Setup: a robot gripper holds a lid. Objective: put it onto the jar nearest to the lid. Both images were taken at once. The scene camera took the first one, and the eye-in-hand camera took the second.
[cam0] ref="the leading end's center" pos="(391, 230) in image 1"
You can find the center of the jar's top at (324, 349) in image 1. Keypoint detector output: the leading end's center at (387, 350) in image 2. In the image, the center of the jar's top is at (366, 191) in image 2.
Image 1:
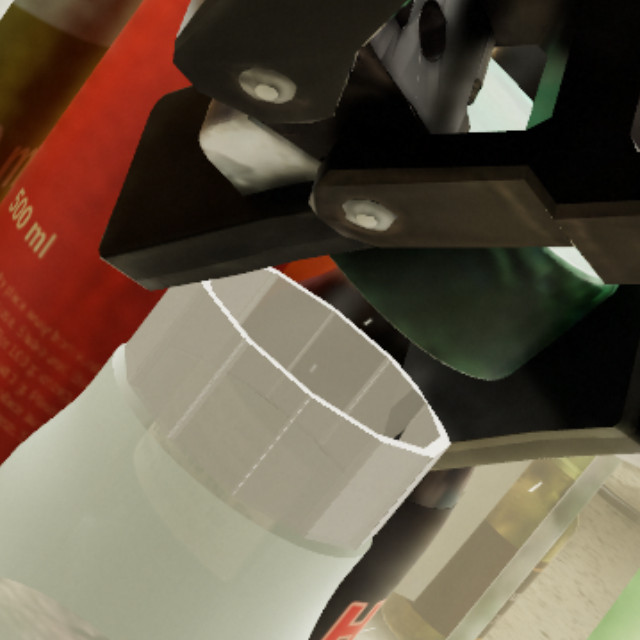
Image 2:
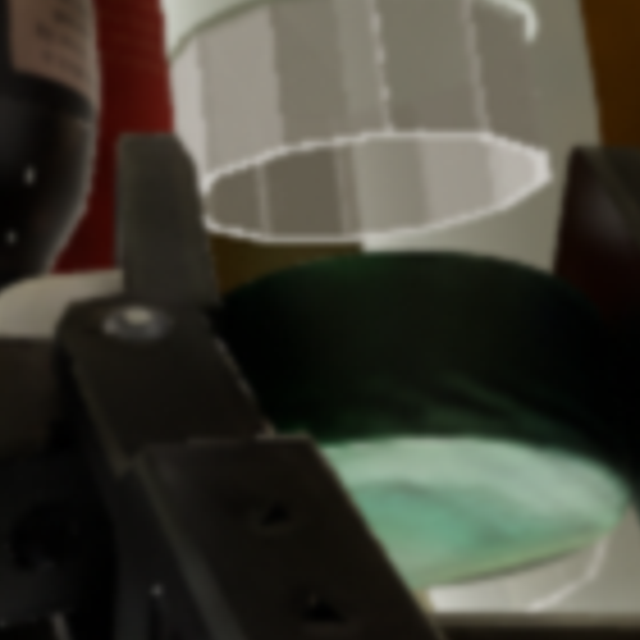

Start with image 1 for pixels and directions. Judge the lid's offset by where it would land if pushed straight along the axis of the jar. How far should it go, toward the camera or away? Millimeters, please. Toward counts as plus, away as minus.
+2.1 mm

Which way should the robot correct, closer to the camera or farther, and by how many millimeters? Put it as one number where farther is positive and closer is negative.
-2.1 mm

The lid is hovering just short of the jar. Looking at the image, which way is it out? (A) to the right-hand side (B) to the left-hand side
B

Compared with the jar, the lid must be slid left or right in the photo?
Right

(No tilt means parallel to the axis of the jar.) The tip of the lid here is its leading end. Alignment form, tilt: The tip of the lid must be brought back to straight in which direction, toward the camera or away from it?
The tip must be brought back 9° toward the camera.

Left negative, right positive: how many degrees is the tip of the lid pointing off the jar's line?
-11°
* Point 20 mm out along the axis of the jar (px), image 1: (433, 213)
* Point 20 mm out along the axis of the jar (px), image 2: (390, 395)
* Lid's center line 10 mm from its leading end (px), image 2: (397, 447)
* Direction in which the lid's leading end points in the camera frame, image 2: [-0.01, -0.83, 0.56]
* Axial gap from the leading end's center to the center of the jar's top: 15.1 mm
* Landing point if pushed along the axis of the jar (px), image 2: (369, 200)
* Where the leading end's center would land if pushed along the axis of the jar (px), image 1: (311, 332)

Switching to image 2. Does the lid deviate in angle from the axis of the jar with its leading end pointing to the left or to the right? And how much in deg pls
Right, 1 deg
